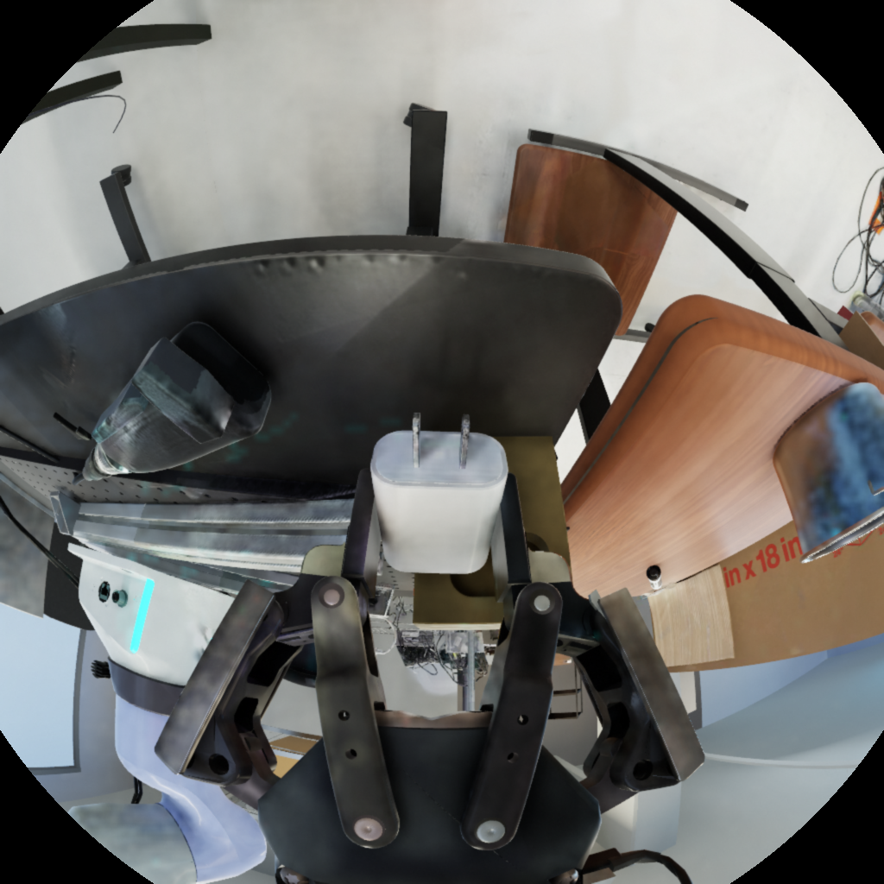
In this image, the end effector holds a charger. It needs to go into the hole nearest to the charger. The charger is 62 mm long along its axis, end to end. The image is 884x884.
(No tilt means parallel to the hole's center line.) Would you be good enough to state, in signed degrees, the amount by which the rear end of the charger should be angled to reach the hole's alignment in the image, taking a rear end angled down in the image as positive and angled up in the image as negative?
+16°
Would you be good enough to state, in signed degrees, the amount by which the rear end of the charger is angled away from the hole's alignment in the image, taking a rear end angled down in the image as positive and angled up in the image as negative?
-16°
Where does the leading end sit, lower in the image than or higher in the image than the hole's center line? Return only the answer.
higher
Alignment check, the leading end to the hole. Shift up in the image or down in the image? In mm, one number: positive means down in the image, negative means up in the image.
3.1
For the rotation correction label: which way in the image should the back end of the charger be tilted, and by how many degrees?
Left, 4°
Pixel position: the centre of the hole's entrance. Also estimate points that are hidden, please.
(500, 563)
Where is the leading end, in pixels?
(436, 547)
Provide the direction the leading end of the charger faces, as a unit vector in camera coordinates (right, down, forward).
[-0.03, 0.76, 0.65]
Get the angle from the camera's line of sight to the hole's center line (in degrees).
16
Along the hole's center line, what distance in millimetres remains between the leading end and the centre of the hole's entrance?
16.7 mm
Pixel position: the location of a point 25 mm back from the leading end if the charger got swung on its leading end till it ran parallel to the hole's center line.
(431, 523)
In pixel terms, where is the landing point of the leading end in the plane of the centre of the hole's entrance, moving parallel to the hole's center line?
(438, 558)
